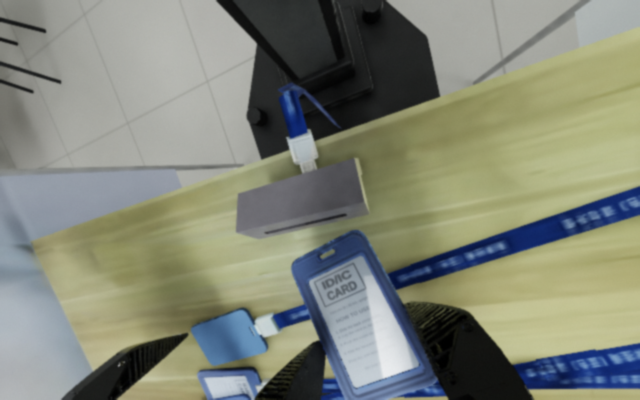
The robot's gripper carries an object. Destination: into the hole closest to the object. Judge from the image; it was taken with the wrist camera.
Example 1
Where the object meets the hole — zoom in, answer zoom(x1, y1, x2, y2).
zoom(170, 110, 460, 400)
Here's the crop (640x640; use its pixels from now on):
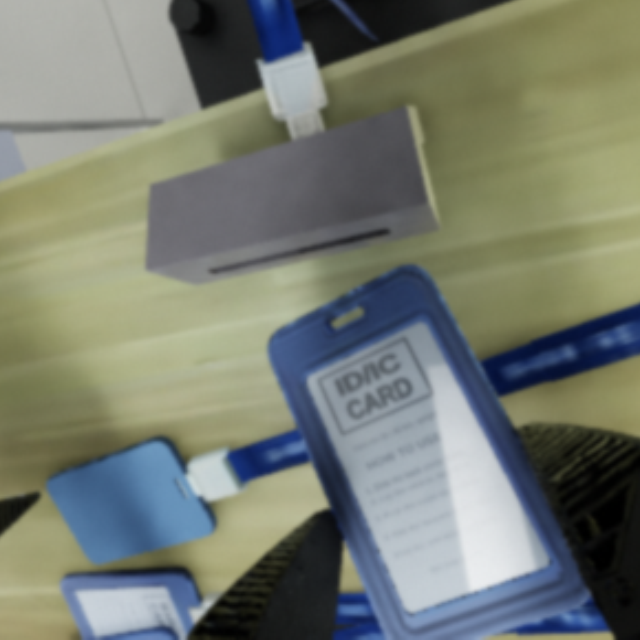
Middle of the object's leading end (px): (337, 298)
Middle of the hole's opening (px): (294, 252)
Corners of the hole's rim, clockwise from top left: (205, 270), (387, 227), (391, 233), (215, 274)
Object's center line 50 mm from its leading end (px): (402, 432)
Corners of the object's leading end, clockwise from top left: (267, 334), (408, 260), (410, 260), (273, 332)
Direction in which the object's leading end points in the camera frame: [-0.44, -0.86, 0.26]
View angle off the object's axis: 87°
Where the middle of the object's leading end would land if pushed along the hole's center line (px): (332, 258)
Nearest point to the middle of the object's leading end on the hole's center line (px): (298, 295)
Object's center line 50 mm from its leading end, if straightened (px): (357, 451)
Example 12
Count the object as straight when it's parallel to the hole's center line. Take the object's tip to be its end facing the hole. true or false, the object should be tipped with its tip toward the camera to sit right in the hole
false
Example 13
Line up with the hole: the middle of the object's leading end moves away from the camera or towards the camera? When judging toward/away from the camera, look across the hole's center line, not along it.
Towards
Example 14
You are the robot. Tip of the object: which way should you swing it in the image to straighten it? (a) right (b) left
a
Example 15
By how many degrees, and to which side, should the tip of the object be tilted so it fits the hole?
19° to the right
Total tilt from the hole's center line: 20°
